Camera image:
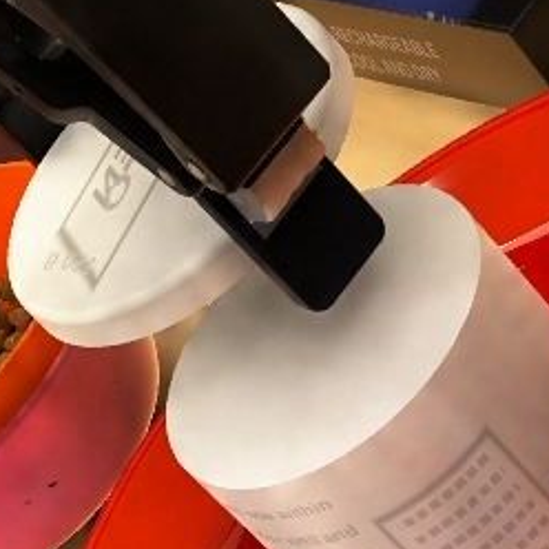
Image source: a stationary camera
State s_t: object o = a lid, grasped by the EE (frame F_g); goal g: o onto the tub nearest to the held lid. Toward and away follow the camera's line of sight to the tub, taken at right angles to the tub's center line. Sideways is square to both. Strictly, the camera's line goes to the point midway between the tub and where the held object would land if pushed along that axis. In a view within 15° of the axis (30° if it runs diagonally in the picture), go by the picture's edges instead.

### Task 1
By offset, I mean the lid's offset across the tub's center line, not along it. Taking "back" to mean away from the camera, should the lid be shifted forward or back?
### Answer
forward
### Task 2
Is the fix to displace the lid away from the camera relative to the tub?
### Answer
No
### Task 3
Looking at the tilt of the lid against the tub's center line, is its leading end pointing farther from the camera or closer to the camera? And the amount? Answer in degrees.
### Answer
farther, 1 degree
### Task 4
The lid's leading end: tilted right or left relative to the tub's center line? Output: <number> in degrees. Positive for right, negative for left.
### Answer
1
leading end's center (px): [188, 184]
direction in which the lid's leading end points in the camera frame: [0.64, 0.58, 0.50]
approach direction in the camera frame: [0.63, 0.60, 0.50]
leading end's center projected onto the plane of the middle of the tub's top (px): [276, 277]
